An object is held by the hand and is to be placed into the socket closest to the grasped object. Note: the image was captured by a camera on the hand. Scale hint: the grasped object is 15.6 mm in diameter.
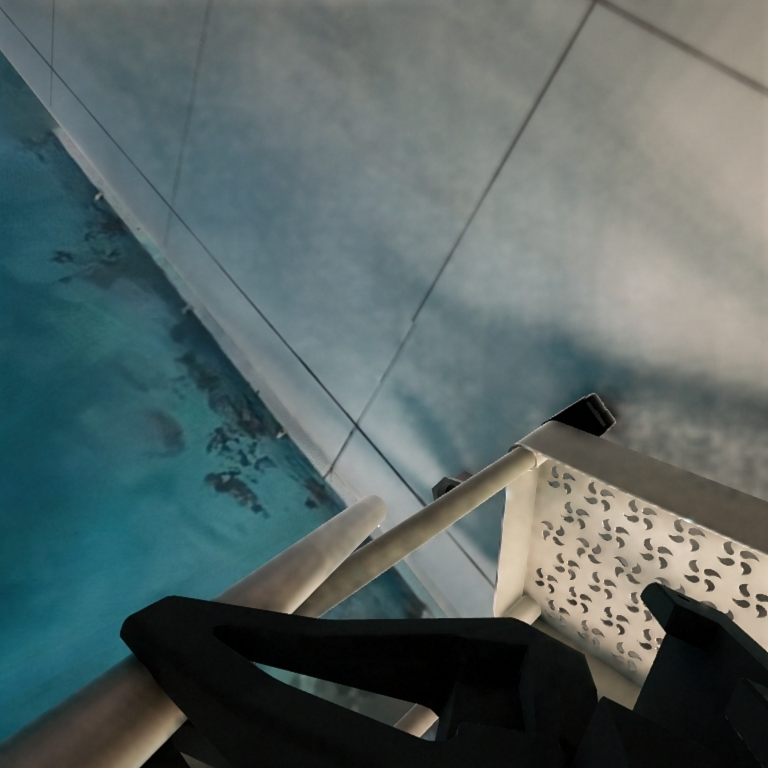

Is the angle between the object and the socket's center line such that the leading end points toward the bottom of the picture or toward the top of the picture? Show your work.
Leading end at x=372, y=510
50 mm back along its center line: x=346, y=531
If it were straight, that would be at x=334, y=514
The difference has a component of 16.9 px toward the bottom of the picture
At about 2.43 px/mm, that's 16.9 / 2.43 = 7.0 mm
Its tail end leans asin(7.0 / 50) = 8° that way, so its leading end points toward the top of the picture
=> up
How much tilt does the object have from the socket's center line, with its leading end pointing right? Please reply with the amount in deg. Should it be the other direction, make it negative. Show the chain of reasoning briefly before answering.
Leading end at x=372, y=510
50 mm back along its center line: x=346, y=531
If it were straight, that would be at x=334, y=514
The difference has a component of 11.0 px right
At about 2.2 px/mm, that's 11.0 / 2.2 = 5.0 mm
Its tail end leans asin(5.0 / 50) = 6° that way, so its leading end points left
=> -6
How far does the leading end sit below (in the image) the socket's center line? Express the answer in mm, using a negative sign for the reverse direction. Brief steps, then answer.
Leading end at x=372, y=510, socket at x=447, y=494
Gap along the axis ≈ 161.4 mm
Pushed straight in, it lands at x=436, y=502
Its miss has a component of 8.3 px toward the bottom of the picture
Scale that way ≈ 1.29 px/mm
Offset = 8.3 / 1.29 = 6.4 mm
=> 6.4
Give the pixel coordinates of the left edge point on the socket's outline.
x=437, y=494
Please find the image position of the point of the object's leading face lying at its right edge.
x=387, y=509
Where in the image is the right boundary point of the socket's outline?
x=458, y=494
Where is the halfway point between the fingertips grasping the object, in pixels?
x=127, y=654
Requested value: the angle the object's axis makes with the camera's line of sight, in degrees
16°
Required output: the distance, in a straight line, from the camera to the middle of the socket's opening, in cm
43.7 cm
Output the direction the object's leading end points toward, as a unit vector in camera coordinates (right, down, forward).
[0.20, 0.05, 0.98]
